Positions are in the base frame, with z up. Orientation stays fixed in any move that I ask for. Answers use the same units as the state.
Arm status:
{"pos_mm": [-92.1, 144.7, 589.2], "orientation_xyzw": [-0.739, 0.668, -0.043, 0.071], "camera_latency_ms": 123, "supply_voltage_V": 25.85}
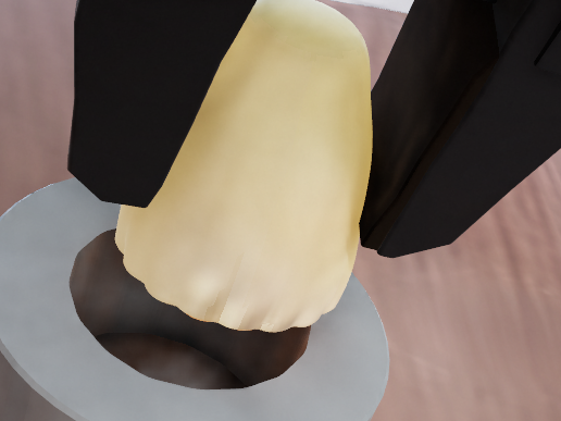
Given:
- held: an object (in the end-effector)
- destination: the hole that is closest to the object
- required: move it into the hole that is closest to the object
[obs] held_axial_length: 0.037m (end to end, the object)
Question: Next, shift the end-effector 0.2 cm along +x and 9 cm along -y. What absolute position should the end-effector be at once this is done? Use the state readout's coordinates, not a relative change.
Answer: [-90.1, 54.7, 589.2]
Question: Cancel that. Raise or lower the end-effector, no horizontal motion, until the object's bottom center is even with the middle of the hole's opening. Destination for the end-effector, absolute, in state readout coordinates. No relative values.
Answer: [-92.1, 144.7, 585.1]
